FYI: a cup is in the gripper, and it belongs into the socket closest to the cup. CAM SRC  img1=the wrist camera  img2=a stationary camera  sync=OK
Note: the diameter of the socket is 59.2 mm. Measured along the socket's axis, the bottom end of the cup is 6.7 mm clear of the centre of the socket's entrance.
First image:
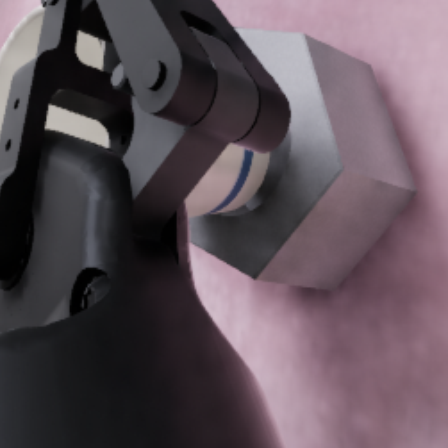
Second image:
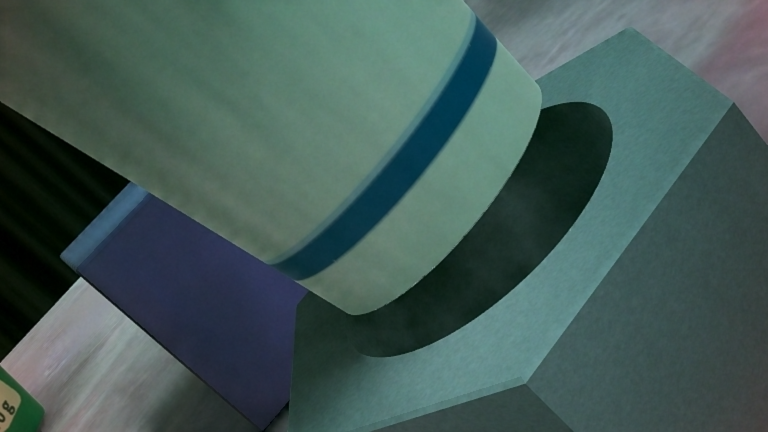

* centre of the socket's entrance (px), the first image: (228, 133)
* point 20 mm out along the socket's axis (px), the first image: (192, 122)
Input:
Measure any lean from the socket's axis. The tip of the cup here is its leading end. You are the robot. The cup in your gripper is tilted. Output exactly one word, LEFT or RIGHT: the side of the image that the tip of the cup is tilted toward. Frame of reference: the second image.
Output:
RIGHT
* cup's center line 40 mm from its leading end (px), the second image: (257, 46)
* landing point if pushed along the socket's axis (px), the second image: (461, 221)
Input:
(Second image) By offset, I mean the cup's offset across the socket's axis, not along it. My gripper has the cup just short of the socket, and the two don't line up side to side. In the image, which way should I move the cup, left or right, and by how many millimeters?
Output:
Right, 0.9 mm
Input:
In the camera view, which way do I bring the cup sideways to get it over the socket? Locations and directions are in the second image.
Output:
To the right
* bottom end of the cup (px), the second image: (436, 195)
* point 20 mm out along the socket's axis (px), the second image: (393, 142)
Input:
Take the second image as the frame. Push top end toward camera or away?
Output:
toward
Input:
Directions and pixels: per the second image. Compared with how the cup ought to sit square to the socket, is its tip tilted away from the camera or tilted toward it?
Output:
Toward it
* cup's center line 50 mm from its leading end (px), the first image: (118, 126)
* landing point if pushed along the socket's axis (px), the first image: (226, 142)
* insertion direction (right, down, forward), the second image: [0.67, 0.67, 0.32]
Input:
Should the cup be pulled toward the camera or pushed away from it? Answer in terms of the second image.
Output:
pulled
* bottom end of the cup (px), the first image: (214, 139)
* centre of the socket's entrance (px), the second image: (470, 222)
